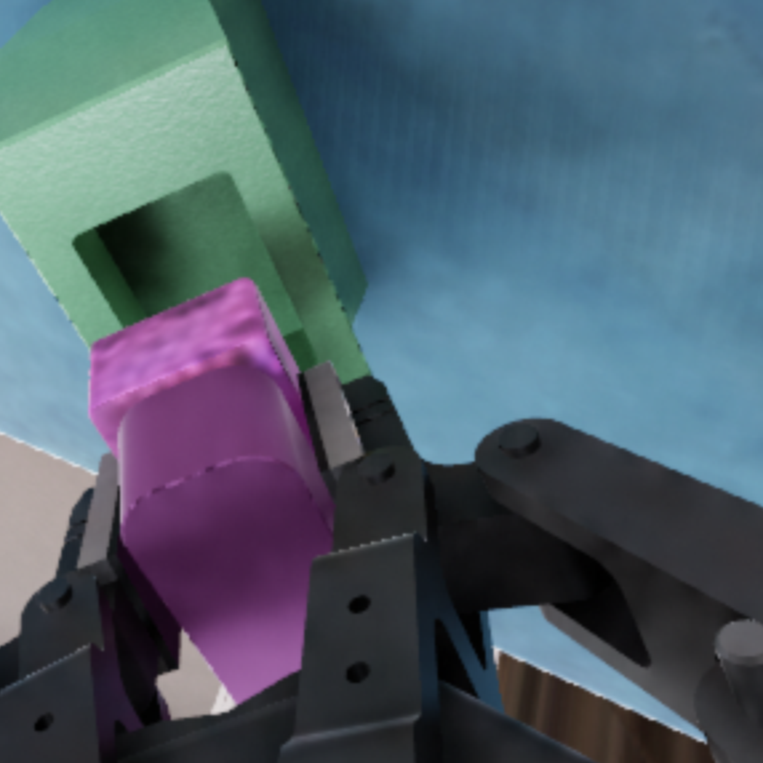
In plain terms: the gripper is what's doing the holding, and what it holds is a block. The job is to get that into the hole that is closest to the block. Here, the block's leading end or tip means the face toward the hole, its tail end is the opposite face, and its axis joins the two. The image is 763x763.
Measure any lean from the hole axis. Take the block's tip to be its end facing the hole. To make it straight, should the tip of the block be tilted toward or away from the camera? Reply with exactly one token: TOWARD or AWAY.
TOWARD

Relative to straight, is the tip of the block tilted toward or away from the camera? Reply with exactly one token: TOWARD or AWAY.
AWAY

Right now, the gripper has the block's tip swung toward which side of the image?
Right

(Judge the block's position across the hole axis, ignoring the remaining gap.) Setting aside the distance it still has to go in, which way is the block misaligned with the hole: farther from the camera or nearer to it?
Farther
